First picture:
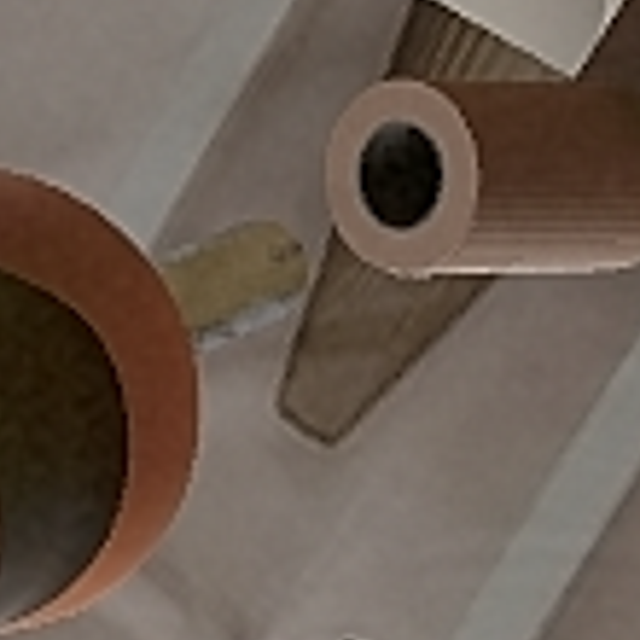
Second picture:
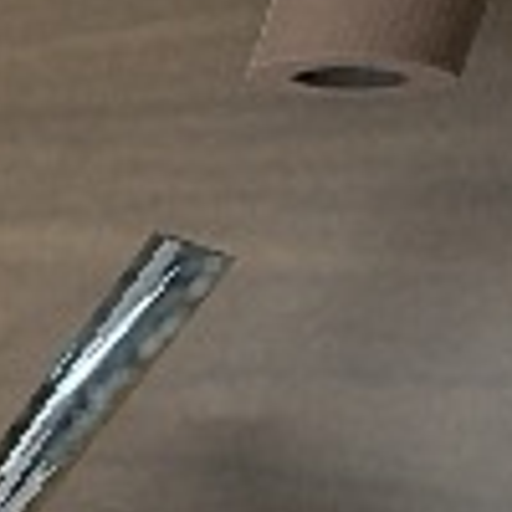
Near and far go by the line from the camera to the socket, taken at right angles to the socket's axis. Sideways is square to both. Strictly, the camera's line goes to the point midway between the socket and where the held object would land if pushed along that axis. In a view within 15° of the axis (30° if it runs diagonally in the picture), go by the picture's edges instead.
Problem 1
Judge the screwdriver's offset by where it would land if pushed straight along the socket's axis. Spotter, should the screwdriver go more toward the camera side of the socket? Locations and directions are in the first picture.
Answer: No
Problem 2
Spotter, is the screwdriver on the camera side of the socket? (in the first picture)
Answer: Yes
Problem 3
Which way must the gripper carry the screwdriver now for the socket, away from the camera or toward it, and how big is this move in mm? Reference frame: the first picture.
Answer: Away from the camera, 2.3 mm.
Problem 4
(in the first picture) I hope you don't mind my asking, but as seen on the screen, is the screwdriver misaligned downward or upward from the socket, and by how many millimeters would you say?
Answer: Downward, 7.7 mm
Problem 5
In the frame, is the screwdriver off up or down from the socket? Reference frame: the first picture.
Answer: down
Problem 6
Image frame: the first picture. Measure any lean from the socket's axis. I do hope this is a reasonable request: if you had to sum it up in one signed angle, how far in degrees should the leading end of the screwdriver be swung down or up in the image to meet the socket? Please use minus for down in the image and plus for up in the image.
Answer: -9°
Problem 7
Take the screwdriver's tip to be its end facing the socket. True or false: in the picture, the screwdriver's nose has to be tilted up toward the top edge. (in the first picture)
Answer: False
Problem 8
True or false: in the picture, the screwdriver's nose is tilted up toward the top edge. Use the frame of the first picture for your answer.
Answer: True
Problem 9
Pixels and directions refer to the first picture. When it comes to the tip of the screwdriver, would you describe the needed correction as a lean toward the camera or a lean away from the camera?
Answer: Toward
